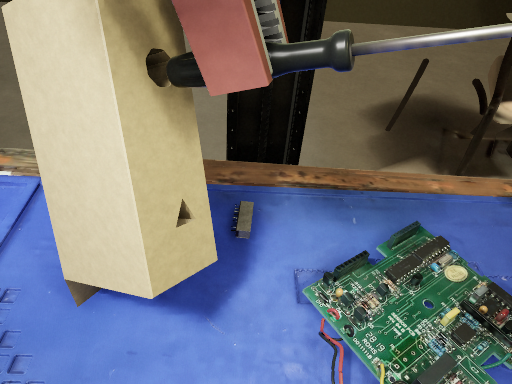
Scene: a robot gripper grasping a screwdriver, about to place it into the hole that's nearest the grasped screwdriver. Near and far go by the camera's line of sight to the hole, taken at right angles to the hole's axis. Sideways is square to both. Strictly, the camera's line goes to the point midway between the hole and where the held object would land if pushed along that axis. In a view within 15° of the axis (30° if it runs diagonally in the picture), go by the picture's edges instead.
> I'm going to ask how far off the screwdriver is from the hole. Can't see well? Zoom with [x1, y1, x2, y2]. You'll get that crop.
[120, 10, 220, 110]
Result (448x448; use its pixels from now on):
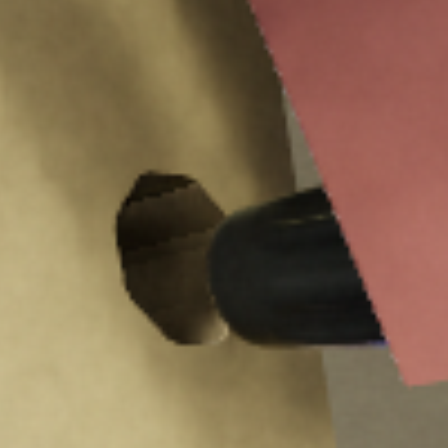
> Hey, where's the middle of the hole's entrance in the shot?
x=183, y=260
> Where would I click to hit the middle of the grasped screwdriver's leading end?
x=233, y=281
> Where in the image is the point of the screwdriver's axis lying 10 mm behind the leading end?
x=348, y=267
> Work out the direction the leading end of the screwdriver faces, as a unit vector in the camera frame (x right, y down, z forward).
[-0.92, -0.02, 0.40]
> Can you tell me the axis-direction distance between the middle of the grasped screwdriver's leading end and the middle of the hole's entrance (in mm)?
3.6 mm
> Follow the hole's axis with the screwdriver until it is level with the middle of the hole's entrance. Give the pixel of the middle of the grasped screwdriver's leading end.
x=199, y=290
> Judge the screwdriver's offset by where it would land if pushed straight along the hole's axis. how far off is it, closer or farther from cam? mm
farther, 0.7 mm
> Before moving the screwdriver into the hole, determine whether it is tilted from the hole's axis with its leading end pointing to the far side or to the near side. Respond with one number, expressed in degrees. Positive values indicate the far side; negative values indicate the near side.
-9
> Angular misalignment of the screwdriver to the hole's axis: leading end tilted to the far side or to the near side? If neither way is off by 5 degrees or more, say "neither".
Near side
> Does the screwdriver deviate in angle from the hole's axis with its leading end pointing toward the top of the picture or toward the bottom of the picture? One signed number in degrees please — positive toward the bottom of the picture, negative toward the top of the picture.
-6
